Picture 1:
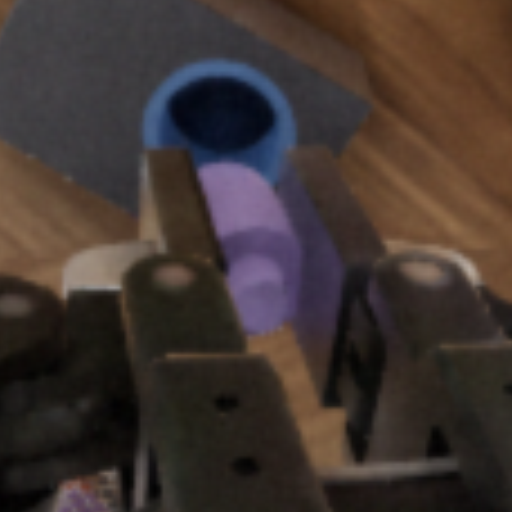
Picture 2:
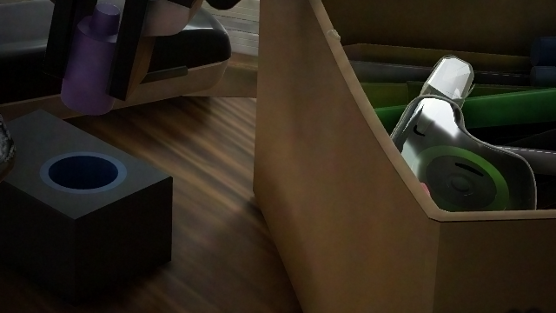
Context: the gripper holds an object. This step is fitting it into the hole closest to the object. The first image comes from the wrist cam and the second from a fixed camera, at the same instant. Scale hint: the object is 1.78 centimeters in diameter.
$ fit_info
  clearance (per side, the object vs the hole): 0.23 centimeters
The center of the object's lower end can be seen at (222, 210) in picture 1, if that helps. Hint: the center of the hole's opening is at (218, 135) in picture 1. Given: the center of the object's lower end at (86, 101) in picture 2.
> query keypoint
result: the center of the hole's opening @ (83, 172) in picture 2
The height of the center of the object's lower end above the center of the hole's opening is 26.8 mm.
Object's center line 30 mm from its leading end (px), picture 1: (255, 297)
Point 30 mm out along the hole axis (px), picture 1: (209, 203)
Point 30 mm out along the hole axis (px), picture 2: (82, 88)
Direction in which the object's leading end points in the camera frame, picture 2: [-0.24, 0.84, 0.49]
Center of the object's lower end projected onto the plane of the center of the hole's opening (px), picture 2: (86, 177)
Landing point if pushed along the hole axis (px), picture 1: (229, 148)

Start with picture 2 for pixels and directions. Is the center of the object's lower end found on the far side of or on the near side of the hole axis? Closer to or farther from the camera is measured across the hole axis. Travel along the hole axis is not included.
Near side

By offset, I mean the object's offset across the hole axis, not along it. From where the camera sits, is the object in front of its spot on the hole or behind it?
in front

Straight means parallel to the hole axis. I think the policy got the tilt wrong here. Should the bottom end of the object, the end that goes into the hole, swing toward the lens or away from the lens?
toward

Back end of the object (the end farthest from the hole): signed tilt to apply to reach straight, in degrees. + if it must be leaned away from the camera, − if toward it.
3°

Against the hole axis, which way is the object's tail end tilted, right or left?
Right

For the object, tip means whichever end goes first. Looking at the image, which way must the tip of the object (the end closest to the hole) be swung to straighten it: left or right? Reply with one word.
right

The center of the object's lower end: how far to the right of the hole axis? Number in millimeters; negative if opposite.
1.1

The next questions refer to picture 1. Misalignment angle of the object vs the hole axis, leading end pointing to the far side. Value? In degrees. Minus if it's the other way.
2

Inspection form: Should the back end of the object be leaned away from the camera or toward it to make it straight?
The back end should be leaned 2° away from the camera.

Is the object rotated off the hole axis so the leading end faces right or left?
Left
